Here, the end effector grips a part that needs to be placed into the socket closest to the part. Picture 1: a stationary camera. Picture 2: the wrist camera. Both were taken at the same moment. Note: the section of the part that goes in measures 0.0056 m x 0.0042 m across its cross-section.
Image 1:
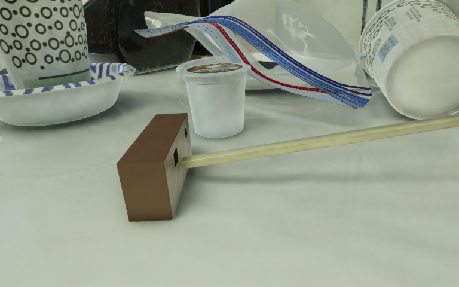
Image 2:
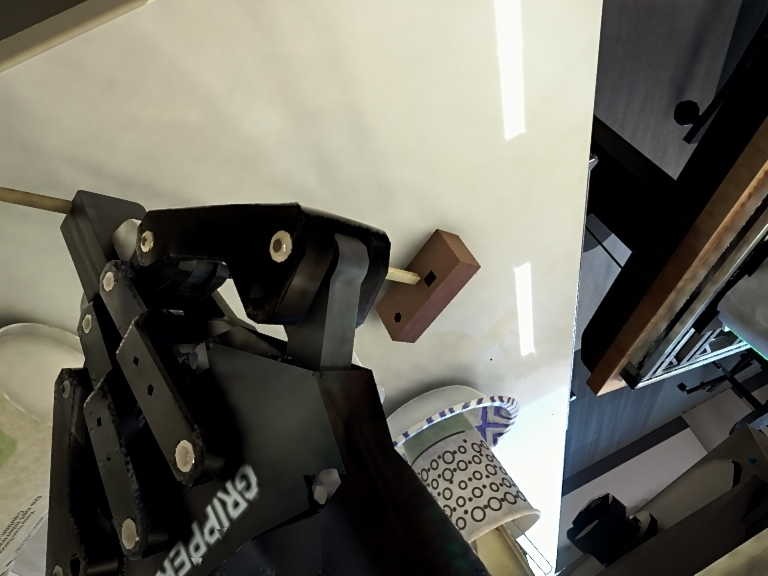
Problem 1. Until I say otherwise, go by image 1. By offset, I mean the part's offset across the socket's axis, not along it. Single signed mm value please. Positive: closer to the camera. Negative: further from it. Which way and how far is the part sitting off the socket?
-9.4

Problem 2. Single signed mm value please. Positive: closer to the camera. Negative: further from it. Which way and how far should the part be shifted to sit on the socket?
9.4

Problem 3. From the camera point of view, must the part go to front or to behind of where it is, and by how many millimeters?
To front, 9.4 mm

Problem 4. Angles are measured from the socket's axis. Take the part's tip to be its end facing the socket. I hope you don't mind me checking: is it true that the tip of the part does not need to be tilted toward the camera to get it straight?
No

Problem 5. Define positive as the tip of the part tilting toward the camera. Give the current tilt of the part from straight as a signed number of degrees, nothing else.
-10

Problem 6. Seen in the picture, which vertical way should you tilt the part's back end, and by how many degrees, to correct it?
Down, 6°

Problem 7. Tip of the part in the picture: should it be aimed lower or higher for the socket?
higher

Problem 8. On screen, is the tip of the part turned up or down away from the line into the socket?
down

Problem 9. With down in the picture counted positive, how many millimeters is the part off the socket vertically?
3.0 mm
